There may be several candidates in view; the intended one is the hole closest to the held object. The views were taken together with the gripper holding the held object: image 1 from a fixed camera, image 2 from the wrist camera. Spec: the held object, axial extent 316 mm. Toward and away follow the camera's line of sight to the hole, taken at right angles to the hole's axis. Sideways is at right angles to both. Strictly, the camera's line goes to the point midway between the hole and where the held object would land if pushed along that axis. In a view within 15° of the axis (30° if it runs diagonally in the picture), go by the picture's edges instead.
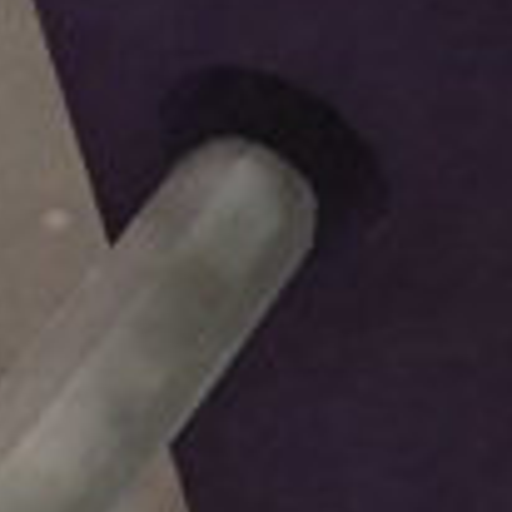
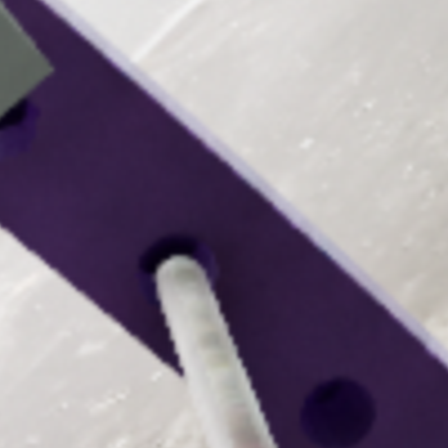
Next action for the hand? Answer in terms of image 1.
Swing the held object's rear end 4° closer to the camera, pivoting on its leading end. Then push it straight in.
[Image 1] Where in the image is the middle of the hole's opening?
(270, 166)
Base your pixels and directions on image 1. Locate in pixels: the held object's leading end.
(266, 172)
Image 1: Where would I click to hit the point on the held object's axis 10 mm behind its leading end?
(156, 325)
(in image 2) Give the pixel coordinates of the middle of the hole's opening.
(177, 273)
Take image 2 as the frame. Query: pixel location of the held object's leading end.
(177, 273)
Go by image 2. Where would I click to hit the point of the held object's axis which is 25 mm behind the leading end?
(204, 338)
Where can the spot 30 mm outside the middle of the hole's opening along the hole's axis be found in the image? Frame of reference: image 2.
(207, 339)
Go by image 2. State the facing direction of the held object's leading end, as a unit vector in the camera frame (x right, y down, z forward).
[-0.09, -0.49, 0.86]
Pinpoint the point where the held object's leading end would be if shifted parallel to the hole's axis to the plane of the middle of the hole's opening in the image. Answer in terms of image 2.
(177, 272)
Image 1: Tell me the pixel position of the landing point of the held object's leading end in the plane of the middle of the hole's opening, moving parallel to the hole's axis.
(272, 164)
